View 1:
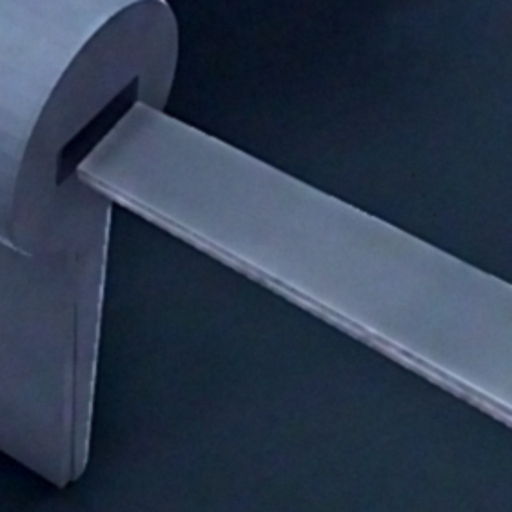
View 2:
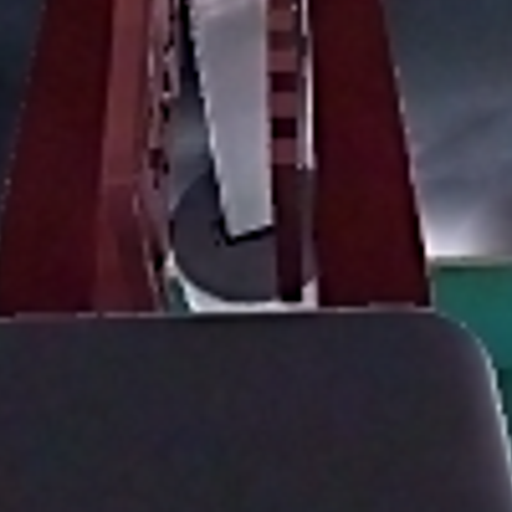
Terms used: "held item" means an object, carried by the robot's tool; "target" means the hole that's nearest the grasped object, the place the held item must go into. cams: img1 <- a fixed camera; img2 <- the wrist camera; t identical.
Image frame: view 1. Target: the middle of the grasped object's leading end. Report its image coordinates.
(109, 140)
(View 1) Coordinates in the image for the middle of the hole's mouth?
(97, 130)
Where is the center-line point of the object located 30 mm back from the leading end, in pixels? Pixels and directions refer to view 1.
(427, 313)
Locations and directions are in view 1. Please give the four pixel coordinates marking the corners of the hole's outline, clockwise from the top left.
(61, 149), (134, 79), (132, 112), (60, 182)
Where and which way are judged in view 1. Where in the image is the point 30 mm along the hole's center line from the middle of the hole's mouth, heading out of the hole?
(423, 298)
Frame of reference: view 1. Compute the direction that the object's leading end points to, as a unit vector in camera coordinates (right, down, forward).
[-0.71, -0.48, 0.52]
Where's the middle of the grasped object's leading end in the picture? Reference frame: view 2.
(257, 221)
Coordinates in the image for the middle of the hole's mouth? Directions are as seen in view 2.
(254, 226)
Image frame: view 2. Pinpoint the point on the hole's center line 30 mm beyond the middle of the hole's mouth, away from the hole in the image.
(223, 98)
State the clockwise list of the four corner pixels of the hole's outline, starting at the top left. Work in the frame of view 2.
(215, 221), (289, 207), (294, 231), (219, 246)
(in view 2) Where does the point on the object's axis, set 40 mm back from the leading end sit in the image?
(241, 48)
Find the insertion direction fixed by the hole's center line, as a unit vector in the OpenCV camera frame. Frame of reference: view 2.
[0.05, 0.54, 0.84]
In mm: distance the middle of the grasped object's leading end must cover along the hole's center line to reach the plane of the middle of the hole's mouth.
1.5 mm
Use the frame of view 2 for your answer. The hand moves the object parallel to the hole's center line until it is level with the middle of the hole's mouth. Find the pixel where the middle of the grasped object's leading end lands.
(259, 226)
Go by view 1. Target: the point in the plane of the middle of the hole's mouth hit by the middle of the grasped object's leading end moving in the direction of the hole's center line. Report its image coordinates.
(94, 132)
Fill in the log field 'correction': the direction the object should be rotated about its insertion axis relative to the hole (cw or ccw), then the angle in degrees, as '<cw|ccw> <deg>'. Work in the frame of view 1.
cw 11
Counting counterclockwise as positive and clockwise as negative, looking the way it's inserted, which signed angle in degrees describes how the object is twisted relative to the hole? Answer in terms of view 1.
11°
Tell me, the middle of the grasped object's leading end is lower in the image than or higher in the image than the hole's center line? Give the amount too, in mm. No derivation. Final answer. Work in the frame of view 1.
lower, 0.3 mm
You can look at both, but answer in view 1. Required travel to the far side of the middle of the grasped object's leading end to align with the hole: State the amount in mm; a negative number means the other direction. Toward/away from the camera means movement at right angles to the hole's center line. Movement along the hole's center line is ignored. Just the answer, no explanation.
0.5
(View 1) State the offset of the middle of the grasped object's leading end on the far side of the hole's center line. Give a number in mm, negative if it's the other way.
-0.5
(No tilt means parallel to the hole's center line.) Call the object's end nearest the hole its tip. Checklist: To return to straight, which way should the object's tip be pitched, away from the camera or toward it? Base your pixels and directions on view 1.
The tip should be pitched 5° toward the camera.
